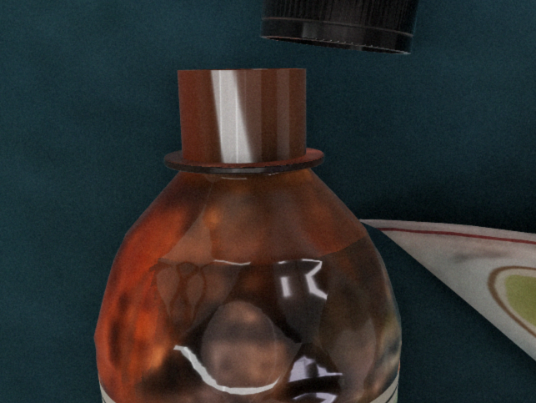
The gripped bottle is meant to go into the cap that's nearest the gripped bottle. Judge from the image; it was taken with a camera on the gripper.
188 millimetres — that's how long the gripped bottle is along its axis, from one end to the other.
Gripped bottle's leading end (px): (242, 69)
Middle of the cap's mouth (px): (334, 45)
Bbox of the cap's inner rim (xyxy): [266, 37, 404, 53]
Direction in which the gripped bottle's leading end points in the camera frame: [-0.01, -0.95, -0.30]
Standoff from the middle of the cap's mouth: 6 mm
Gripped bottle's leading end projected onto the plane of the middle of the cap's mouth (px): (245, 34)
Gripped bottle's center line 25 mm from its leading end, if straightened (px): (231, 194)
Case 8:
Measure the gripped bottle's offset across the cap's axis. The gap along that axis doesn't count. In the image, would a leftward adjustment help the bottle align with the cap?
No
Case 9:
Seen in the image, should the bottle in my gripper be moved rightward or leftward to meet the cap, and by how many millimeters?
Rightward, 18 mm
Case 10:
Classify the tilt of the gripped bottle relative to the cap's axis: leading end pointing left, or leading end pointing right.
Left
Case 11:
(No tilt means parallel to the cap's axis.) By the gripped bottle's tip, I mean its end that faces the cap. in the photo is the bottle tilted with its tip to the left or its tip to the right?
left
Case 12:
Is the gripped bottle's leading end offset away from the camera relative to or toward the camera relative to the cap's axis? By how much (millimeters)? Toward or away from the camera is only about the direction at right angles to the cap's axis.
Hard to tell from this view: somewhere between 5 mm toward and 7 mm away. I'd look again from closer, or from another side.
